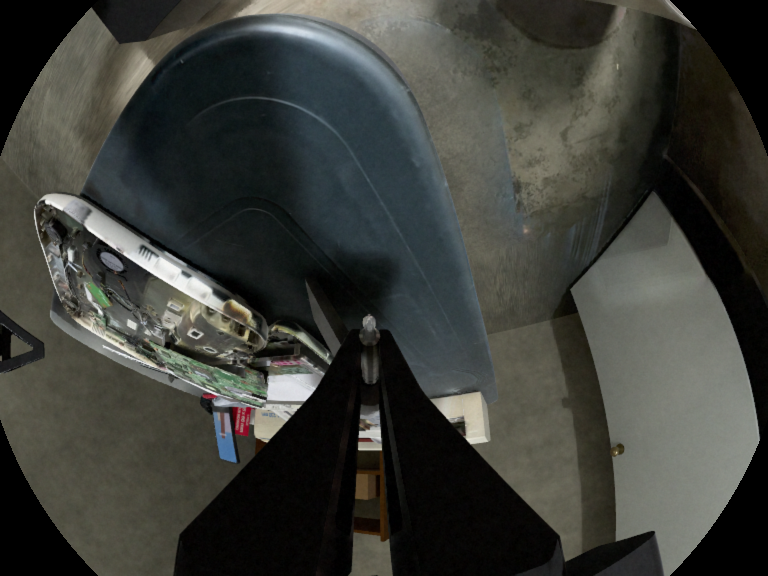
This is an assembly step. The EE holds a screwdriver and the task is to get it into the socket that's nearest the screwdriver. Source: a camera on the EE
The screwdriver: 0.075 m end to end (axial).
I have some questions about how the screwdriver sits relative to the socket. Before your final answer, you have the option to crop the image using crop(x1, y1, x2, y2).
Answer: crop(310, 330, 410, 430)
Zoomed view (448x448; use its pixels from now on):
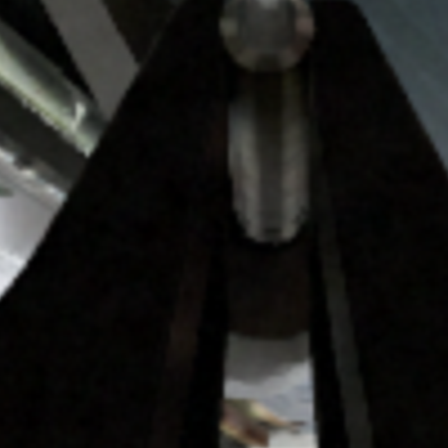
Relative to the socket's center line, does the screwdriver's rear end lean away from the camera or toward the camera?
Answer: Toward
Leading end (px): (271, 210)
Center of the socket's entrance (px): (265, 209)
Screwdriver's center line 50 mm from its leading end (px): (267, 76)
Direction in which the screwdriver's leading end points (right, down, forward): [-0.04, 0.50, 0.87]
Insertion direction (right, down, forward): [-0.11, 0.55, 0.82]
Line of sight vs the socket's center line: 16°
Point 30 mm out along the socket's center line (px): (285, 120)
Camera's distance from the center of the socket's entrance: 14.2 cm
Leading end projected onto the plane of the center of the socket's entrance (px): (271, 211)
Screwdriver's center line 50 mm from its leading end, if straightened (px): (315, 32)
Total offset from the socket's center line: 0.7 mm
